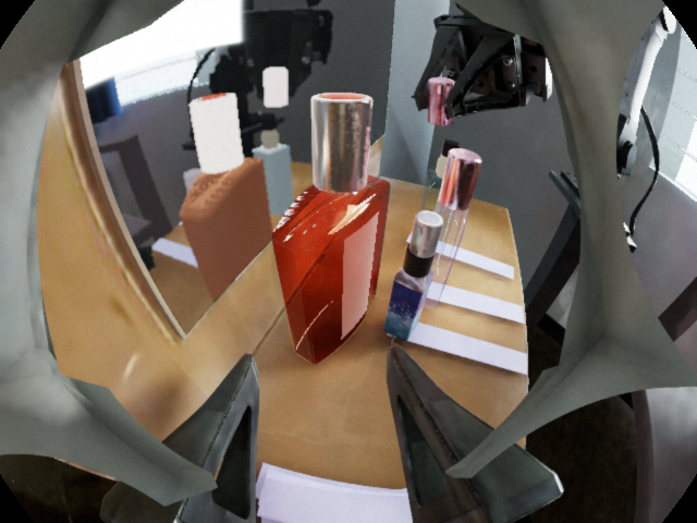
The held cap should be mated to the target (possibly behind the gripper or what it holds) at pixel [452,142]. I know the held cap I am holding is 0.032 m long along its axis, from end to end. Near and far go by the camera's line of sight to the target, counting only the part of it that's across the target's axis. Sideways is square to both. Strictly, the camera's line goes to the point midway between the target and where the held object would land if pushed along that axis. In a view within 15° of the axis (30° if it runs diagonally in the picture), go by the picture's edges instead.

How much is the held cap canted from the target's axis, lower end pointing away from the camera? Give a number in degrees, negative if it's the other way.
7

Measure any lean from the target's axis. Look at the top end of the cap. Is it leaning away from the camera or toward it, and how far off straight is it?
Toward the camera, 7 degrees

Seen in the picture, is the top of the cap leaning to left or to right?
left

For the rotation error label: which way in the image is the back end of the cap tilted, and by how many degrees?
Left, 5°

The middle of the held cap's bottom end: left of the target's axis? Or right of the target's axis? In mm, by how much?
10.8 mm left

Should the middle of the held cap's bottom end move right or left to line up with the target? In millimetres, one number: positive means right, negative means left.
10.8
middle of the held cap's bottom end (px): [440, 121]
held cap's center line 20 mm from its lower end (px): [441, 94]
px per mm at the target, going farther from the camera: 0.3
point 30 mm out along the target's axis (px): [459, 102]
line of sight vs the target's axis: 76°
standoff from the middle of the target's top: 13.7 mm
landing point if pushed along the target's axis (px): [437, 139]
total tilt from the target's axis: 9°
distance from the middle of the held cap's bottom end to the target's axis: 11.0 mm
